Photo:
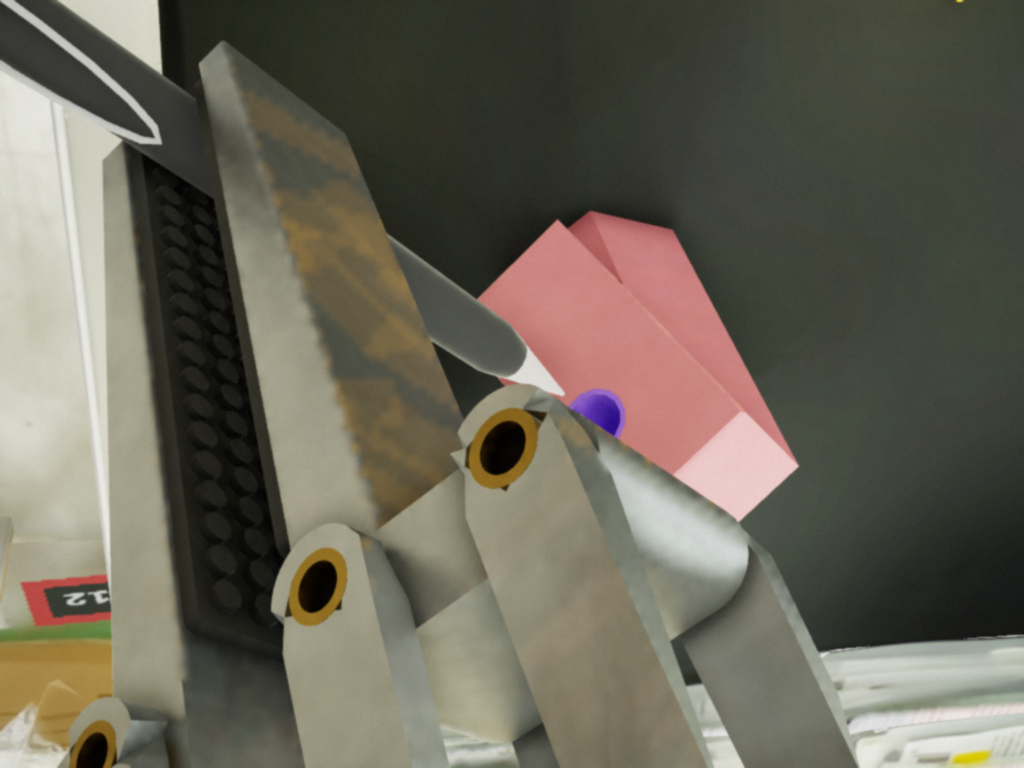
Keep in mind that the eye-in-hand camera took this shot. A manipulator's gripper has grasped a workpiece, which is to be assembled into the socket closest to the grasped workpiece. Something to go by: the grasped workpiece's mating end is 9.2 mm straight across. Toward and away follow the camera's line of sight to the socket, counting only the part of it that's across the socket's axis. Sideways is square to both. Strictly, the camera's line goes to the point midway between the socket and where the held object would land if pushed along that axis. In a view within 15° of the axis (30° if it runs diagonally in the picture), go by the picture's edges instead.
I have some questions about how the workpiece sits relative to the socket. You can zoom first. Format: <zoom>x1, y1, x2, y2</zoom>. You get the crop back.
<zoom>430, 320, 680, 570</zoom>
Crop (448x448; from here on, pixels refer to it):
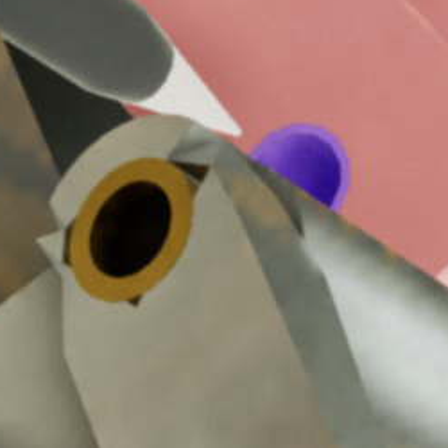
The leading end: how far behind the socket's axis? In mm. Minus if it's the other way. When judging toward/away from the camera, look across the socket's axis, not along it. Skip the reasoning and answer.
-2.3
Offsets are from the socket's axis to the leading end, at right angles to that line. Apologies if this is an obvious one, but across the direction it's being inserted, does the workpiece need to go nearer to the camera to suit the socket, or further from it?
further
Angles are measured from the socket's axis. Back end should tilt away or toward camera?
toward
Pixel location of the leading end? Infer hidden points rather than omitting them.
(238, 132)
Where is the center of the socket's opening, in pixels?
(294, 180)
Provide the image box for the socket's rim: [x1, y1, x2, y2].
[249, 133, 340, 228]
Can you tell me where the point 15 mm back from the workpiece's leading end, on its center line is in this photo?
(142, 67)
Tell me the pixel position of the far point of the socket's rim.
(259, 154)
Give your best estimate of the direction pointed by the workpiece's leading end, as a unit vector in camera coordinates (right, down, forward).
[0.61, 0.40, 0.69]
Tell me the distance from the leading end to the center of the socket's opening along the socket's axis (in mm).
17.4
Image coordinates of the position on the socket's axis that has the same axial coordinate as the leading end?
(219, 124)
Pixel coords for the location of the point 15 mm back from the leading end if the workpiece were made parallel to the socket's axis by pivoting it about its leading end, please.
(165, 78)
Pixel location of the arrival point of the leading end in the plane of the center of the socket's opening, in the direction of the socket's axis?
(312, 188)
